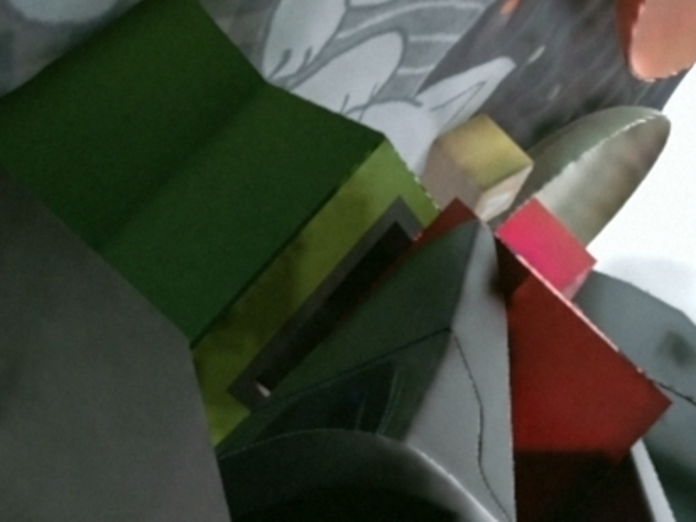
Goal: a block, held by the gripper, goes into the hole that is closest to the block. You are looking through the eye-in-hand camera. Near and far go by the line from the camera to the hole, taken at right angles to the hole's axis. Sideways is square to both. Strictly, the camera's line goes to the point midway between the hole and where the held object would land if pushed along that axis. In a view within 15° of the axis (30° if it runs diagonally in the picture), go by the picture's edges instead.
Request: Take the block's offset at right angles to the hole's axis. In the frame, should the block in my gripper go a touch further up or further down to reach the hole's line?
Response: down
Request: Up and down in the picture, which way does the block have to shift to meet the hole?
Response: Down
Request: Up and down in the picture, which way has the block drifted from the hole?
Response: Up
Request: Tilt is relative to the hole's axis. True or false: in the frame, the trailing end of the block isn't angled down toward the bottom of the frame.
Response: False
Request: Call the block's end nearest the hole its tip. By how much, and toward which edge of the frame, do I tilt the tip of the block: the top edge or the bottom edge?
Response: 13° toward the bottom edge
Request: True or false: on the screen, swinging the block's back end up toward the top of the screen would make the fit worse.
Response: False
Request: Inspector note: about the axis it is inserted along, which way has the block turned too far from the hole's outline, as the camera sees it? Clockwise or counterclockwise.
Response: counterclockwise
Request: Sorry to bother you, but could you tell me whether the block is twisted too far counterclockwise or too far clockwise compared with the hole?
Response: Counterclockwise
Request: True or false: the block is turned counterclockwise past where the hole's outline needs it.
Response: True
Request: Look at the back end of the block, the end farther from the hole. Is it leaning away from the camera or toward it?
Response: Toward it
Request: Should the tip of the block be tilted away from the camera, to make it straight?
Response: No
